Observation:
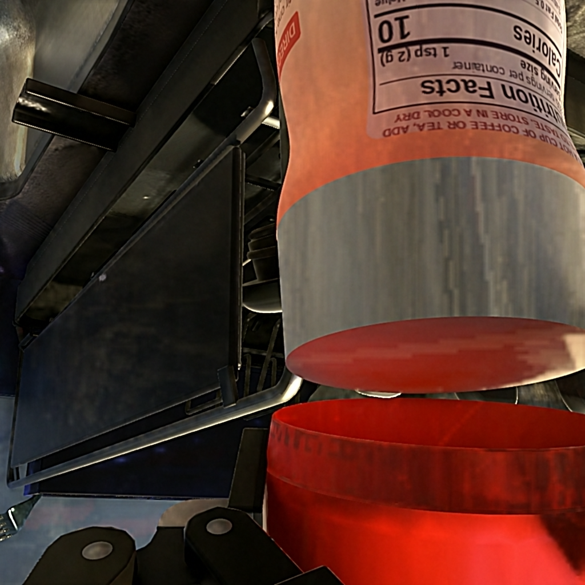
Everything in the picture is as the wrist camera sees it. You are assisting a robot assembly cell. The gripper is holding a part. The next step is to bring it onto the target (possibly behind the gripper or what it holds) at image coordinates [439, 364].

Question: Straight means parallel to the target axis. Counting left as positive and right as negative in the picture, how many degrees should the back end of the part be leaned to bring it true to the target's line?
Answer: -5°
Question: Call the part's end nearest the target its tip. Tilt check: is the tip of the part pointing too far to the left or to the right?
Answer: right
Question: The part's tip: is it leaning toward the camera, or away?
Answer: toward
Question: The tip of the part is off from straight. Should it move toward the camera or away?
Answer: away
